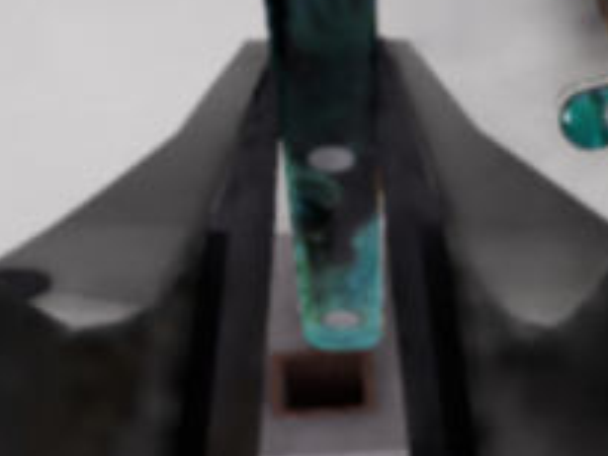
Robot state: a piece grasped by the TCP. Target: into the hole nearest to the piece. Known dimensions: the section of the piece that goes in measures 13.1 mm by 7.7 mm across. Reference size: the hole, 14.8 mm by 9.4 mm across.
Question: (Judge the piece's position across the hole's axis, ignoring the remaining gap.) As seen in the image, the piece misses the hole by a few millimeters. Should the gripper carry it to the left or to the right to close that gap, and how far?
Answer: To the left, 4.5 mm

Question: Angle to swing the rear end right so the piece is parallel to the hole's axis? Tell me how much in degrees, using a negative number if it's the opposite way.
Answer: -0.1

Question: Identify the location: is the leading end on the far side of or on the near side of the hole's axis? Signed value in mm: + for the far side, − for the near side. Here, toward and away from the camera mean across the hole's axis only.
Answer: 1.6

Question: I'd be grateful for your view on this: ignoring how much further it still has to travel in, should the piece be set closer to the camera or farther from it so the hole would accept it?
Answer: closer

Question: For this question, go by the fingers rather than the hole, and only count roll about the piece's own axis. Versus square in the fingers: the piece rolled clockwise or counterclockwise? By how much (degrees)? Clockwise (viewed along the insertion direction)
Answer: clockwise, 0.8 degrees

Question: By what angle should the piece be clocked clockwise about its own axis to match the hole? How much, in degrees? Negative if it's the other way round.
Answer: -3.2

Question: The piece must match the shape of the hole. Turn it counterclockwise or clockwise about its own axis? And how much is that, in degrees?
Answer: counterclockwise, 3.2 degrees

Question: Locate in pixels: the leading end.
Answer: [344, 331]

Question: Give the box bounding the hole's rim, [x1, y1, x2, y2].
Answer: [279, 353, 366, 411]

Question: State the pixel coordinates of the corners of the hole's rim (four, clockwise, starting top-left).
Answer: [279, 358], [362, 353], [366, 406], [280, 411]

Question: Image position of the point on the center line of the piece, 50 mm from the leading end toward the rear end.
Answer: [333, 171]

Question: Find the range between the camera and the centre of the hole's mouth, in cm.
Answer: 22.3 cm

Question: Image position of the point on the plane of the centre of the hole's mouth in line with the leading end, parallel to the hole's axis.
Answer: [347, 370]

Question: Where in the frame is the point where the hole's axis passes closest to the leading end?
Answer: [318, 343]
